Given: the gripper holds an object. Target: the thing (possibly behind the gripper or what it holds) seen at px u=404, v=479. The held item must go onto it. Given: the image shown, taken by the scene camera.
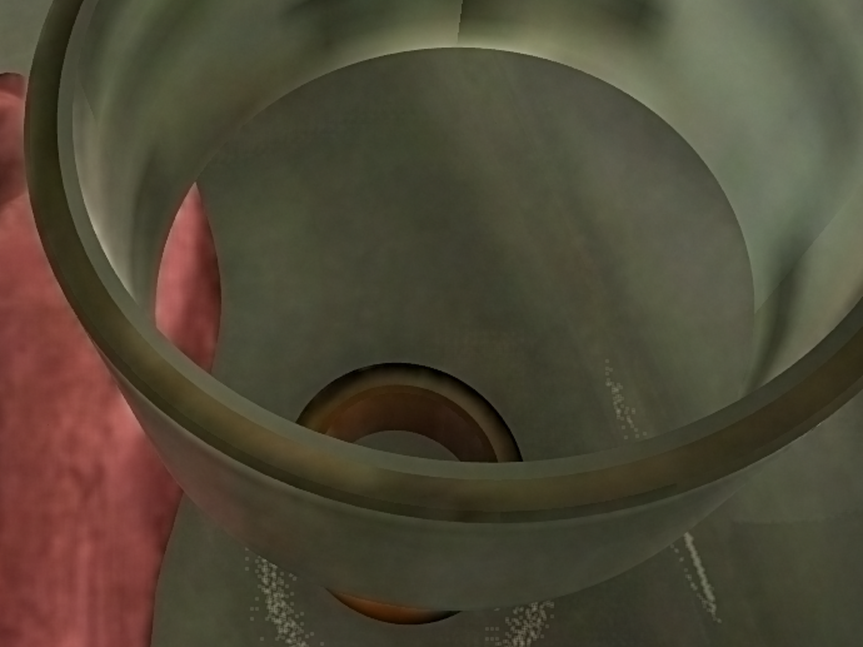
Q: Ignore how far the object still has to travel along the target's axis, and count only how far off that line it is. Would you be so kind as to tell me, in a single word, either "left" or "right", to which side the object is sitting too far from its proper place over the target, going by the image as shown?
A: right
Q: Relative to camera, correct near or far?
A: Near
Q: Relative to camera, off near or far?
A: Far
